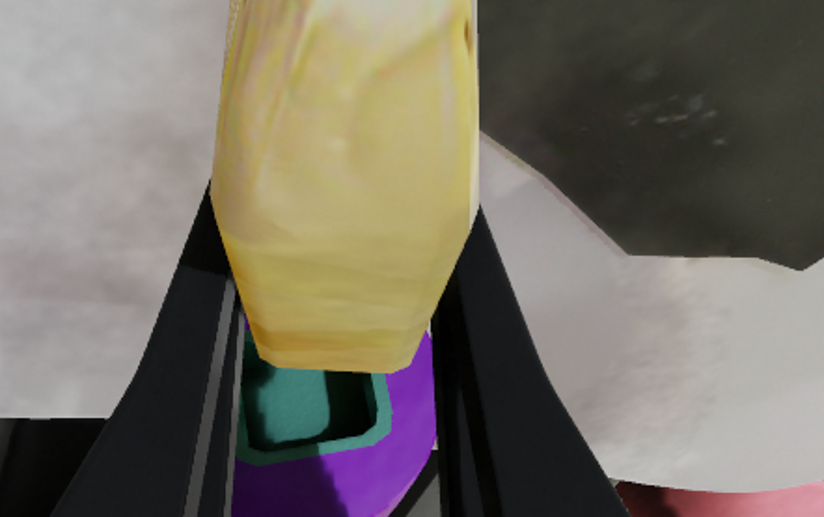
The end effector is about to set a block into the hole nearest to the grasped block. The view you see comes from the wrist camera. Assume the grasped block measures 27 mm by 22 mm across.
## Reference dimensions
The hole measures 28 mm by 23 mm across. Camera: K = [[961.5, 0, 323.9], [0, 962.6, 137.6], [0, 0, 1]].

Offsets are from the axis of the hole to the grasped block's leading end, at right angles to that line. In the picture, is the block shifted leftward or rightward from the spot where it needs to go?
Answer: It's shifted rightward.
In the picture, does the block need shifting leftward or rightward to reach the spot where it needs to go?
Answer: It needs shifting leftward.
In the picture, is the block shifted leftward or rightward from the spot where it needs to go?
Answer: It's shifted rightward.
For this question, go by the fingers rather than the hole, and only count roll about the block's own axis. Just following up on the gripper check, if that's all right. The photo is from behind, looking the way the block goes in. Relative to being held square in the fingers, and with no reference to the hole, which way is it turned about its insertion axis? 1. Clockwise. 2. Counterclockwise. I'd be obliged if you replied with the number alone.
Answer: 1
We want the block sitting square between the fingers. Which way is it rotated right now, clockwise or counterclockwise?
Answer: Right now it's rotated clockwise, by 2°.
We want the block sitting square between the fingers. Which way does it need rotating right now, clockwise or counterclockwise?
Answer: It needs rotating counterclockwise, by 2°.
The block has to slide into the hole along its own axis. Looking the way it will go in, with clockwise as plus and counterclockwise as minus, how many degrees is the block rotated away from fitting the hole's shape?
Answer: +13°
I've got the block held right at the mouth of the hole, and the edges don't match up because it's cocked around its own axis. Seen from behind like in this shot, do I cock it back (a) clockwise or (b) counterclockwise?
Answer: b
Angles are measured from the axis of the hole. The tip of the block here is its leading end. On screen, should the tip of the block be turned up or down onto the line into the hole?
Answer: down
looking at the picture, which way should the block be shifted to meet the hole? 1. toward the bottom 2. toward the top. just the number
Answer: 1
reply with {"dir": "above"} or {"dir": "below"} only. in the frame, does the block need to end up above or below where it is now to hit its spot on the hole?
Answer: {"dir": "below"}
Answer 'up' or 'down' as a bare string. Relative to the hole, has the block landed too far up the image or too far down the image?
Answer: up
